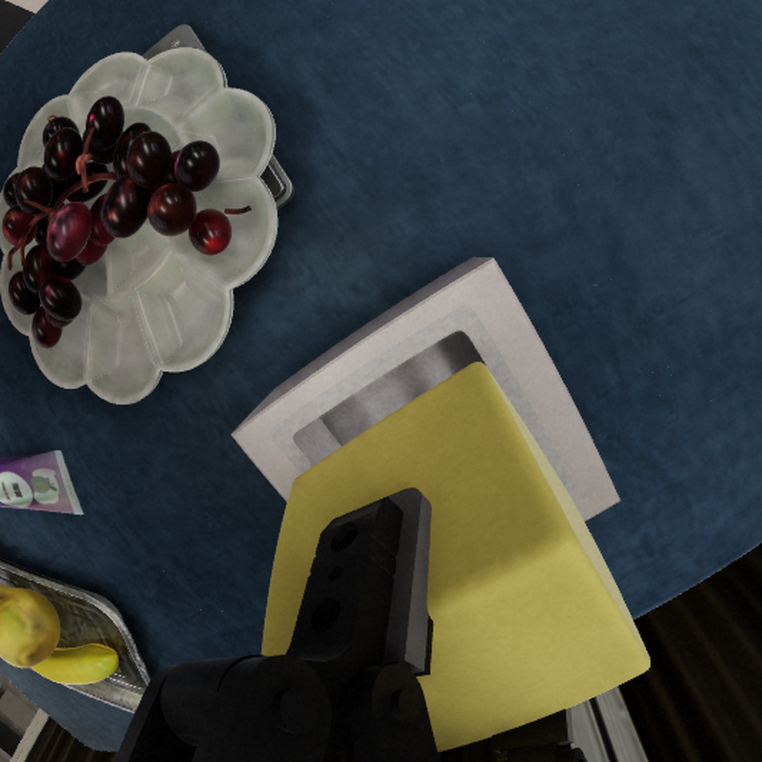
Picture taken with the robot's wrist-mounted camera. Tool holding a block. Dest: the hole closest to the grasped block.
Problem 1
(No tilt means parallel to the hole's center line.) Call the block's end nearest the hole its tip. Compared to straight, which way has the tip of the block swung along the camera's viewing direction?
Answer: Toward the camera
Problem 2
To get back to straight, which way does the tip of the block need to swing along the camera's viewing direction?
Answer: Away from the camera
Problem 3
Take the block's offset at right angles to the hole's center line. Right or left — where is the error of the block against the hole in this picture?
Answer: Right
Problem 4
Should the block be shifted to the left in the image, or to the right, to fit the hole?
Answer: It should be shifted to the left.
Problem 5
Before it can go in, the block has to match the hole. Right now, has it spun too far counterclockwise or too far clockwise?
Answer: counterclockwise
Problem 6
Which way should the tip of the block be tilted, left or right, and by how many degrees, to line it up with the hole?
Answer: Right, 3 degrees
